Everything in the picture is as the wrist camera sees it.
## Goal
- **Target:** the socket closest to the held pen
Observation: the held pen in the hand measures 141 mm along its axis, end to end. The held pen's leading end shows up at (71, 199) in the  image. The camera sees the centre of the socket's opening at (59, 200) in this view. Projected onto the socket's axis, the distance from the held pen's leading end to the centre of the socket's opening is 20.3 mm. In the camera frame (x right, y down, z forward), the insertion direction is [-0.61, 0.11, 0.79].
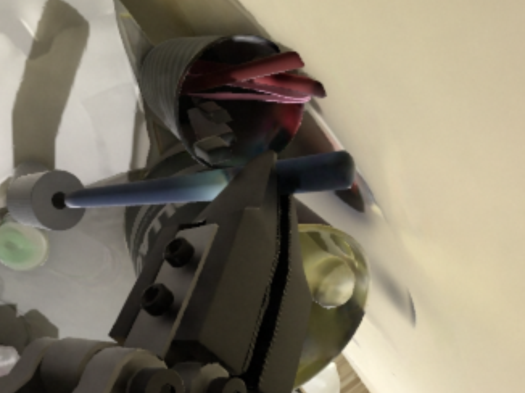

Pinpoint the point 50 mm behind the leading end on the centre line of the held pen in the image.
(125, 194)
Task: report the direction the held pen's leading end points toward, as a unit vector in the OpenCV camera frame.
[-0.62, 0.14, 0.77]
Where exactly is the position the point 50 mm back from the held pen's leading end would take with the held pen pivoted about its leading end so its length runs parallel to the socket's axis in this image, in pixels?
(123, 198)
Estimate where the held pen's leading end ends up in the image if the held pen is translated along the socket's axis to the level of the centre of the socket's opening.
(56, 199)
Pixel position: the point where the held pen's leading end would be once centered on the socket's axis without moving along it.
(75, 200)
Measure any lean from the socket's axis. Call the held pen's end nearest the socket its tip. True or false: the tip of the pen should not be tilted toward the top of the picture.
False
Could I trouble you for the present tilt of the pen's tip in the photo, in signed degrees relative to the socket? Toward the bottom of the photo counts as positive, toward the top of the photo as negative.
+2.0°
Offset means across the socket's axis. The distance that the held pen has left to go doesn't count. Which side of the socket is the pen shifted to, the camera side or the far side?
The camera side, 2 mm.
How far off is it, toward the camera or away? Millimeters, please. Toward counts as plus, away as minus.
+2 mm
